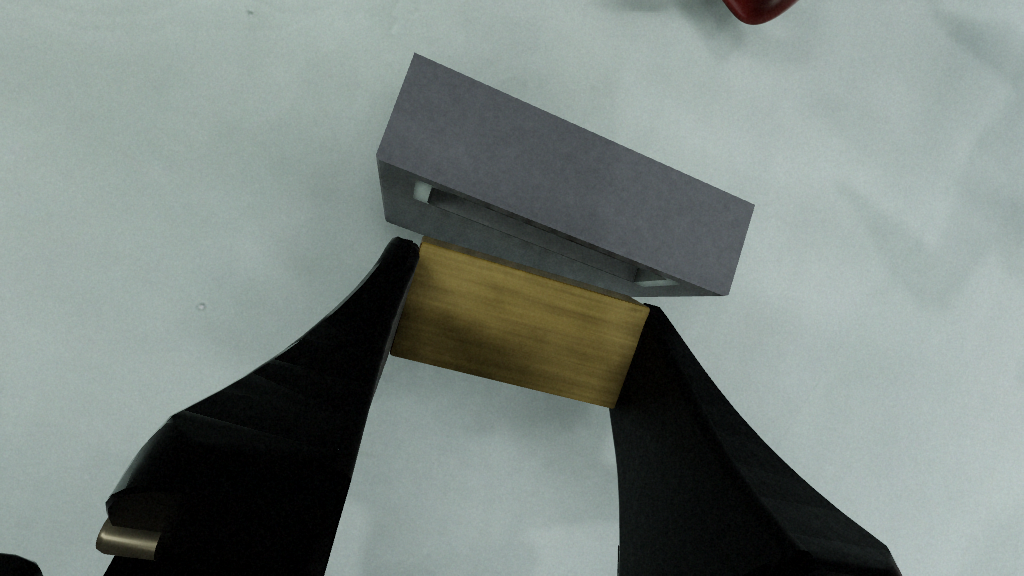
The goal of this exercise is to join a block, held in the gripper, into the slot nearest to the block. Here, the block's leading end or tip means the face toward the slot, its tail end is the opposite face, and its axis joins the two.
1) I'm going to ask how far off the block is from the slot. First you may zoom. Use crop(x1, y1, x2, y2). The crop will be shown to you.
crop(270, 0, 780, 510)
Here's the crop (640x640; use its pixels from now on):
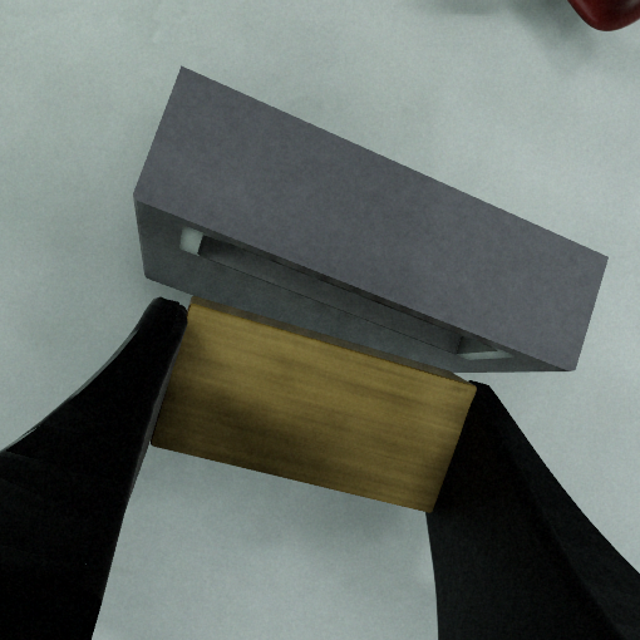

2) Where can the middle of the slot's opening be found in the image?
[345, 301]

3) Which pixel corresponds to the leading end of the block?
[334, 340]

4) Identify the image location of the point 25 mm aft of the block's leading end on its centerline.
[296, 456]

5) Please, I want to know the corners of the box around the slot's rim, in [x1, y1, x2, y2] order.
[196, 234, 499, 354]

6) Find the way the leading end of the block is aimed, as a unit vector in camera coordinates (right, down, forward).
[0.30, -0.94, -0.15]

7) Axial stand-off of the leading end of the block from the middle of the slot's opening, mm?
8.5 mm

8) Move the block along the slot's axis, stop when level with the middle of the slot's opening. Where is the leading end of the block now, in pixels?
[347, 300]

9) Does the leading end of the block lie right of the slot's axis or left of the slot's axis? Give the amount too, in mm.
Right, 0.4 mm

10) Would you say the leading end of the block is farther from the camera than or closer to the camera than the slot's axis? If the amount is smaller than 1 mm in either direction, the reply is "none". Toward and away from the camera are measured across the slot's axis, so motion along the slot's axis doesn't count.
Closer

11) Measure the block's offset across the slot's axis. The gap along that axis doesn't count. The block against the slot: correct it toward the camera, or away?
away

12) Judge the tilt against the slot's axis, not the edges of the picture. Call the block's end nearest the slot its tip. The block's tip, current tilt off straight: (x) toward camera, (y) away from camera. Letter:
x

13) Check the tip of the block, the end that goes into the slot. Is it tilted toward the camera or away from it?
Toward the camera
